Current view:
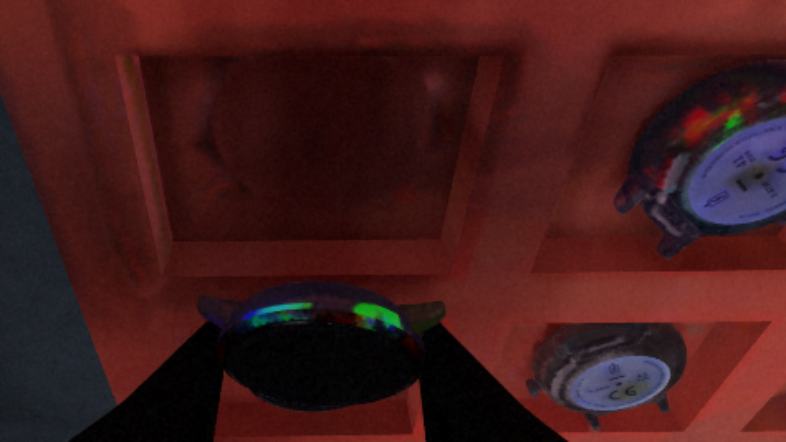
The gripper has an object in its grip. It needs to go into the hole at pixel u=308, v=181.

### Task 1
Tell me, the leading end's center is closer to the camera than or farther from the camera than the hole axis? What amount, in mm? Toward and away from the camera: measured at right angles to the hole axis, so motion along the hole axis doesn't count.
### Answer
30.1 mm farther
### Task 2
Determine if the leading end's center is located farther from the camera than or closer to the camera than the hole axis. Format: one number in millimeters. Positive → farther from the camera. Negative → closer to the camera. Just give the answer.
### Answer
30.1
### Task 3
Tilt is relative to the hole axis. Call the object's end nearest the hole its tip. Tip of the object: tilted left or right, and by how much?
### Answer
Right by 4°
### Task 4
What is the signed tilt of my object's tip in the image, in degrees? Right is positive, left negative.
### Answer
4°
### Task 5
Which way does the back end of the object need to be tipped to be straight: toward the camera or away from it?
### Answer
The back end needs to be tipped toward the camera.
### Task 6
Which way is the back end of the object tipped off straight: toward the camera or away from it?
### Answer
The back end is tipped away from the camera.
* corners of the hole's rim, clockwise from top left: (111, 52), (505, 54), (453, 275), (161, 276)
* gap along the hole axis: 10.8 mm
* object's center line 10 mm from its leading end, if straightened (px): (323, 361)
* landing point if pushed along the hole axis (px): (320, 281)
